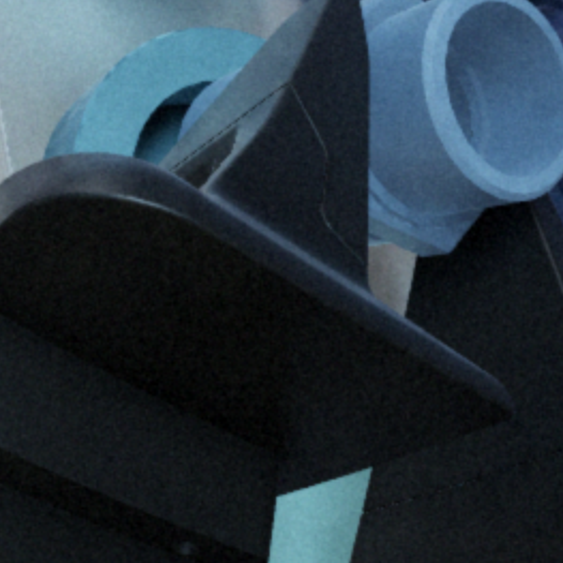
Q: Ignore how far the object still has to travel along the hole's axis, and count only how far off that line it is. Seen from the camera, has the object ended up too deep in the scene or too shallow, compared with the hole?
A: Too deep
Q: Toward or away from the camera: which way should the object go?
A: Toward the camera
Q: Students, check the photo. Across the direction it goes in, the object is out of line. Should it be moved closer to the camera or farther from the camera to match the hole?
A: Closer
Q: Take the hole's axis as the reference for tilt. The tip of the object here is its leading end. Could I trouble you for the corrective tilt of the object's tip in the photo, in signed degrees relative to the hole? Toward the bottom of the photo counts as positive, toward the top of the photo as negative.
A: +2°
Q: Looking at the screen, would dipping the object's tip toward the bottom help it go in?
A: Yes
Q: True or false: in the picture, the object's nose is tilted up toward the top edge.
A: True
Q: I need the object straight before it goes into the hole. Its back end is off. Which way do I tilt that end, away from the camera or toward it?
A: Toward the camera.
